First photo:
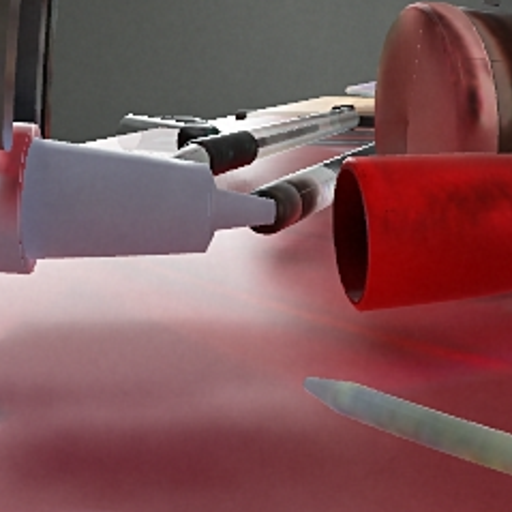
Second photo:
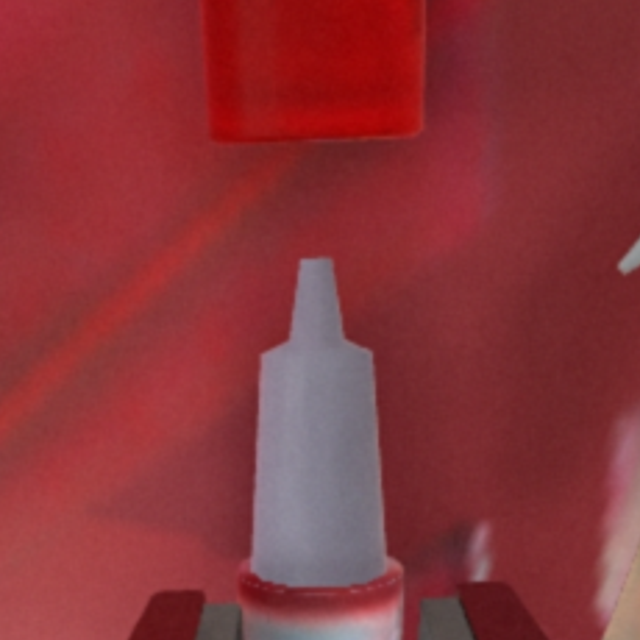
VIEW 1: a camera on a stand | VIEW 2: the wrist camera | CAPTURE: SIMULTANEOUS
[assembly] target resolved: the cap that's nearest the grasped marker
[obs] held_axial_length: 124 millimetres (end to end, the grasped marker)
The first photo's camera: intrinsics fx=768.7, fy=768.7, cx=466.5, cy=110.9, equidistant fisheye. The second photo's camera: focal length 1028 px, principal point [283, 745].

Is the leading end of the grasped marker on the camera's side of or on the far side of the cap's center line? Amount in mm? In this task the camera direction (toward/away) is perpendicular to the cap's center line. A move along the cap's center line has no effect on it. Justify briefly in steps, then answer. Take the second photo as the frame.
The second photo: leading end at [316, 258], cap at [315, 141]
The first photo: leading end at [273, 211], cap at [349, 234]
Let g be the gap along the axis, d the offset away from the second photo's camera, and s the offset to the right in the second photo
s ≈ -0.1 mm
In the second photo it looks 7.8 mm out along the axis: 1.0 g = 7.8
In the first photo it looks -2.8 mm across the axis (down is positive): 1.0 d + 0.09 s = -2.8
Solving: g = 7.8 mm, d = -2.8 mm
Answer: 2.8 mm to the camera's side
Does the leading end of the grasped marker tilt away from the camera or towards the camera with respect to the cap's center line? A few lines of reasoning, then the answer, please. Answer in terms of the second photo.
Leading end at [316, 258]
30 mm back along its center line: [316, 629]
If it were straight, that would be at [322, 619]
The difference has a component of 11.0 px towards the camera
At about 4.47 px/mm, that's 11.0 / 4.47 = 2.5 mm
Its rear end leans asin(2.5 / 30) = 5° that way, so its leading end points away from the camera
Answer: Away
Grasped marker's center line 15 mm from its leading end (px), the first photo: [125, 204]
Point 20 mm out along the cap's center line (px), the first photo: [154, 245]
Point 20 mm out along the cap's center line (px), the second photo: [319, 413]
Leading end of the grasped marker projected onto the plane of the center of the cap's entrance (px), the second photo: [314, 141]
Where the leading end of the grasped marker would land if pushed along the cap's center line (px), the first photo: [347, 207]
